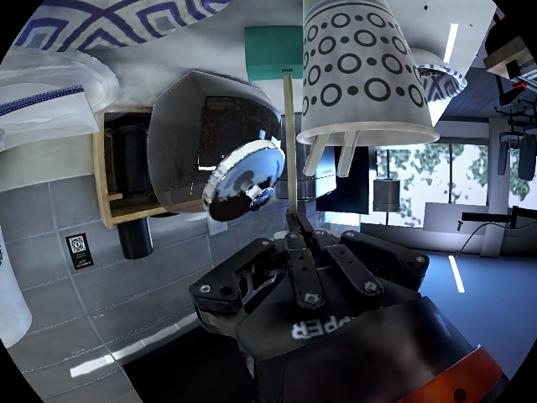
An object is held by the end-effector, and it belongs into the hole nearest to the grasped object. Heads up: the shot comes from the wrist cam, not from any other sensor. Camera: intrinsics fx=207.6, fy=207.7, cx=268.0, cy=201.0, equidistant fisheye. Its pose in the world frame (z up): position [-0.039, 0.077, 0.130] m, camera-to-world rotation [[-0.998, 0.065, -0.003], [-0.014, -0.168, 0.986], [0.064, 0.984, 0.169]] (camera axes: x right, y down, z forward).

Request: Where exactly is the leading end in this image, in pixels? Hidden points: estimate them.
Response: (287, 75)
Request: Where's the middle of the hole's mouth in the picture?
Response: (287, 70)
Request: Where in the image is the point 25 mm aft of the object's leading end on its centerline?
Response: (289, 101)
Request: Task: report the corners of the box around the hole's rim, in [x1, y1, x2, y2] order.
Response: [281, 69, 293, 71]
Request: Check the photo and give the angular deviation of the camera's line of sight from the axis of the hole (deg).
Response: 64
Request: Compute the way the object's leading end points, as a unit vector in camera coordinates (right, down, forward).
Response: [-0.04, -0.99, -0.15]
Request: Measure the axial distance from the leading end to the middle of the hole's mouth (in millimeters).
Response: 6.9
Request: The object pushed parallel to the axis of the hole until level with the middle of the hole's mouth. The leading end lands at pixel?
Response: (286, 69)
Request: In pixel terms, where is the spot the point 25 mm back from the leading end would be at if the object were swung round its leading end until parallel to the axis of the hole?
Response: (289, 102)
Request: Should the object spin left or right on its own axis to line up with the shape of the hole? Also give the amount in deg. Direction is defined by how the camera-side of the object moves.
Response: Hard to tell from this view: somewhere between 19° left and 34° right. A closer look or another angle would help.
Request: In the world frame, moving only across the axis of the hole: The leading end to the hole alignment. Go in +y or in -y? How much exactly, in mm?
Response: 3.0 mm +y
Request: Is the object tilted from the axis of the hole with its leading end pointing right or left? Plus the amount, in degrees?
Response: 1° right
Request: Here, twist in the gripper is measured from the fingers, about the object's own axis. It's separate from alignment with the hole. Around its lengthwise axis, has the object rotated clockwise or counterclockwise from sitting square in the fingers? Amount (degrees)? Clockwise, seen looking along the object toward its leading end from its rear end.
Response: Hard to tell from this view: somewhere between 18° clockwise and 35° counterclockwise. A closer look or another angle would help.
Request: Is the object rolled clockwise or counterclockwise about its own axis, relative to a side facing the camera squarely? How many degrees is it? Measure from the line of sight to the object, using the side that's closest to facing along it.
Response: Hard to tell from this view: probably between 10° clockwise and 44° counterclockwise. I'd look again from closer, or from another side.
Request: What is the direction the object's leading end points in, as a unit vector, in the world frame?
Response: [-0.02, 0.02, -1.00]
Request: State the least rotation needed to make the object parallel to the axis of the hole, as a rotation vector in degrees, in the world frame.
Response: [-1, -1, 0]
